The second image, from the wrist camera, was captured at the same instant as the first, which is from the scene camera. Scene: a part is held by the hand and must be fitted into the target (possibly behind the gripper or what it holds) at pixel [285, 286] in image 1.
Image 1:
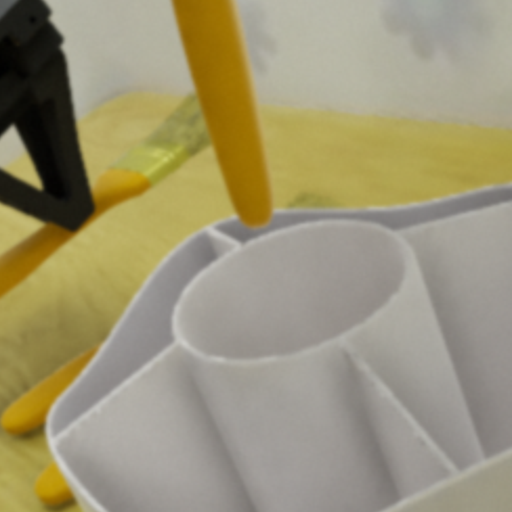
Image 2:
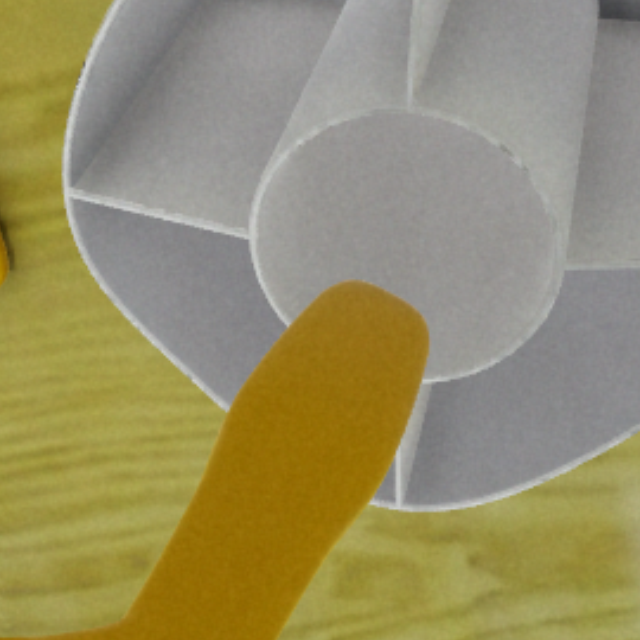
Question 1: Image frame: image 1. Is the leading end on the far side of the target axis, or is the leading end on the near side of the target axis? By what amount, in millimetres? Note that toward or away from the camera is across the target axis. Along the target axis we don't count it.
Far side, 0.3 mm
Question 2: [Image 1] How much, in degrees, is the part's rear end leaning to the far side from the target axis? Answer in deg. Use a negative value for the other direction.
+6
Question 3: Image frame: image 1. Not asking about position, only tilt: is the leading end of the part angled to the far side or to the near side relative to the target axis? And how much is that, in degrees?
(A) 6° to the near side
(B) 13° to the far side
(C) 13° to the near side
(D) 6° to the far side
A
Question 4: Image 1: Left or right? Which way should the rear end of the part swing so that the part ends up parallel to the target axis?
Left
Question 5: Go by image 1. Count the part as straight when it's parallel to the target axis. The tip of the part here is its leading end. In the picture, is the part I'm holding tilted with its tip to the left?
Yes
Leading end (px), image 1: (259, 222)
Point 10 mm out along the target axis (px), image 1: (270, 248)
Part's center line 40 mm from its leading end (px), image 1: (213, 37)
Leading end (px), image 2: (385, 304)
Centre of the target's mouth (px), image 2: (402, 253)
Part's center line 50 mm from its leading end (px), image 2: (301, 452)
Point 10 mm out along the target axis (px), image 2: (393, 284)
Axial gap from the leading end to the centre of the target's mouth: 16.4 mm
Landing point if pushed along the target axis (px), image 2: (401, 252)
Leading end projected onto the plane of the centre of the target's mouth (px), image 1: (285, 285)
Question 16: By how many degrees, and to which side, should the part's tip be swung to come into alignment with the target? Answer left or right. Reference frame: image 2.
5 degrees, left
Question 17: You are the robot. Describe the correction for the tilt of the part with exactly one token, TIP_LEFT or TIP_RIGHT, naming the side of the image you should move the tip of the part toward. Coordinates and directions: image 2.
TIP_LEFT
